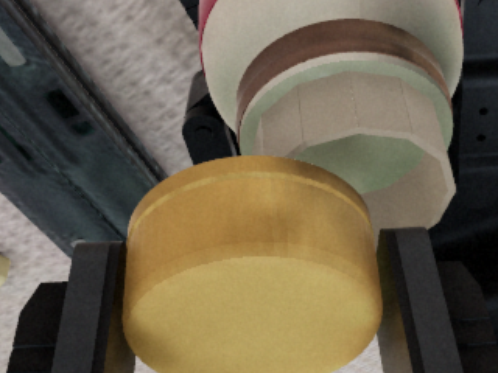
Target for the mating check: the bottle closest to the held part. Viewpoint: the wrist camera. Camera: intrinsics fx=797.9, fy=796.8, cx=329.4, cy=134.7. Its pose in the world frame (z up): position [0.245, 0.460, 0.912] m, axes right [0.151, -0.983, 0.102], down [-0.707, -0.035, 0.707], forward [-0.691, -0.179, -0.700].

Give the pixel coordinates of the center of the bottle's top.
x=356, y=198

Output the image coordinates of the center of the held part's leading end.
x=251, y=237

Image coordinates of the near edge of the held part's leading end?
x=236, y=155

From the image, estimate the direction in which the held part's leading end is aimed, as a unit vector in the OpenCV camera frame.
[-0.09, -0.71, 0.70]

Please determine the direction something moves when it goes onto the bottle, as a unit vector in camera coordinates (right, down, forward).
[-0.10, -0.71, 0.70]

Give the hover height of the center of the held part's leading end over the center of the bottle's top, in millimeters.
4 mm

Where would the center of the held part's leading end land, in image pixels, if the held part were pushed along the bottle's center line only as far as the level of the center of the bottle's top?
x=251, y=216

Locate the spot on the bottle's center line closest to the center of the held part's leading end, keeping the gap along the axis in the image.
x=359, y=218

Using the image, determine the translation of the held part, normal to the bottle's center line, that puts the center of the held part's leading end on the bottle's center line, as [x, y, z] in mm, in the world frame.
[5.3, -17.3, 0.0]

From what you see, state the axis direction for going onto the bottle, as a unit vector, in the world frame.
[0.00, 0.00, -1.00]

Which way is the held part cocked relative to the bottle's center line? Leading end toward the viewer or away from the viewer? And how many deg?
0°

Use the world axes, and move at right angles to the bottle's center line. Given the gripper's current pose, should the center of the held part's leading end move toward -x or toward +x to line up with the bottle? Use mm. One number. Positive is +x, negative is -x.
5

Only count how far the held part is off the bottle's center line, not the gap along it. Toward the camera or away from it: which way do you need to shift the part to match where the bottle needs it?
Toward
